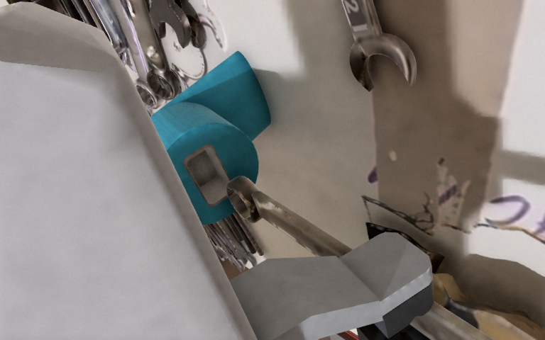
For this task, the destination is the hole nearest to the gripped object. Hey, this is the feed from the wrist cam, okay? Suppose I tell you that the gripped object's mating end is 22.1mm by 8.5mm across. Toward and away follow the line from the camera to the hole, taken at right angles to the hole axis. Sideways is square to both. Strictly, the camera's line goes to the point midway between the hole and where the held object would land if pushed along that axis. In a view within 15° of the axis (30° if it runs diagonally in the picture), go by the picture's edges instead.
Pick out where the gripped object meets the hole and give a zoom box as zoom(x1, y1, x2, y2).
zoom(170, 80, 400, 310)
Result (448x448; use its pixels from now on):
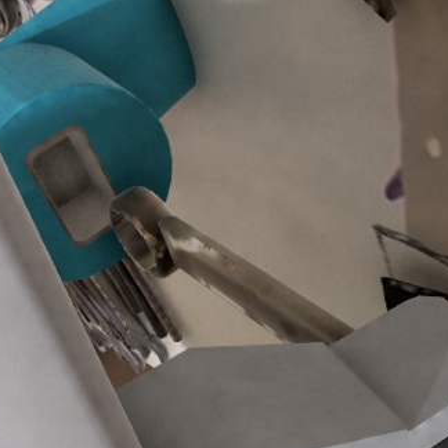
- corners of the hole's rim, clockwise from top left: [25, 159], [78, 126], [125, 214], [77, 246]
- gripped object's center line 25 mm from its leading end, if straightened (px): [173, 265]
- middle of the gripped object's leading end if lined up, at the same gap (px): [81, 191]
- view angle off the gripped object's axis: 37 degrees
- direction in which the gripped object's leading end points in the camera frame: [-0.58, -0.28, 0.77]
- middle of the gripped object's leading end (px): [124, 217]
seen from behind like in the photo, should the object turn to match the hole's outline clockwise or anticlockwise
anticlockwise
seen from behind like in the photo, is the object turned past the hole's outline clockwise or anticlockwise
clockwise
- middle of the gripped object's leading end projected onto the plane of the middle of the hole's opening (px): [119, 213]
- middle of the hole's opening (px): [78, 188]
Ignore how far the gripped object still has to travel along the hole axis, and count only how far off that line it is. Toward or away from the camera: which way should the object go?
Toward the camera
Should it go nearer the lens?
Yes
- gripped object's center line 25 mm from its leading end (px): [181, 254]
